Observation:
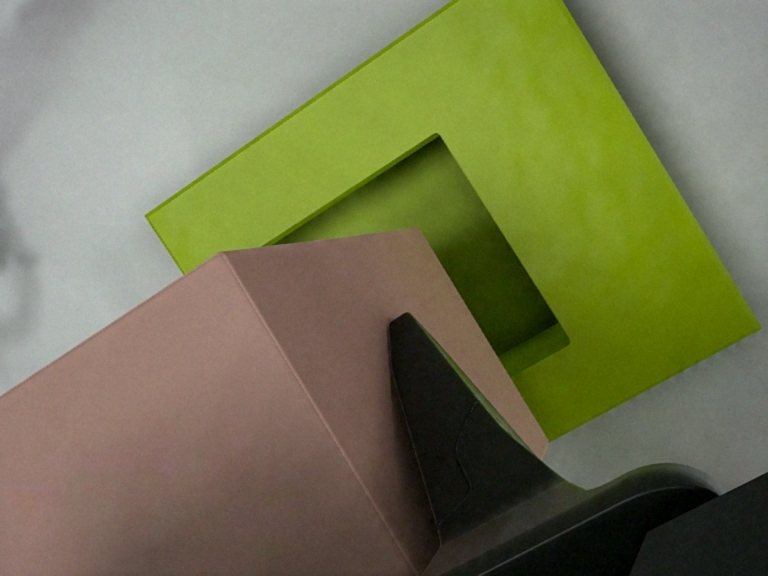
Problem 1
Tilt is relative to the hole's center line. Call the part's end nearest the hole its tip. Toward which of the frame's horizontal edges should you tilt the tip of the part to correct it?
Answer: Toward the top edge
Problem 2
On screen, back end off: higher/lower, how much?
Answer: Higher, 6°
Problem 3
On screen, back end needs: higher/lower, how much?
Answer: Lower, 6°
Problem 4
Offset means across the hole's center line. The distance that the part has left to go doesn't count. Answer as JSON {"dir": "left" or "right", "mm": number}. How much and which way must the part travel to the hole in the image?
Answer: {"dir": "right", "mm": 3.1}
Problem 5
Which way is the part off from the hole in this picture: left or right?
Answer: left
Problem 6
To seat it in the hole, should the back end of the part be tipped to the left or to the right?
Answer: right
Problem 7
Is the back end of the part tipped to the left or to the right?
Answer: left
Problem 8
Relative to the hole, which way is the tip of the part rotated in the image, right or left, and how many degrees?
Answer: Right, 6 degrees
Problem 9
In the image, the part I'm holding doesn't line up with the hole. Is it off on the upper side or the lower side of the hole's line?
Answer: lower
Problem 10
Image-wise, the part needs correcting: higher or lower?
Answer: Higher
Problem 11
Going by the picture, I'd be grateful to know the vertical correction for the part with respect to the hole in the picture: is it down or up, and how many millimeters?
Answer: Up, 20.1 mm
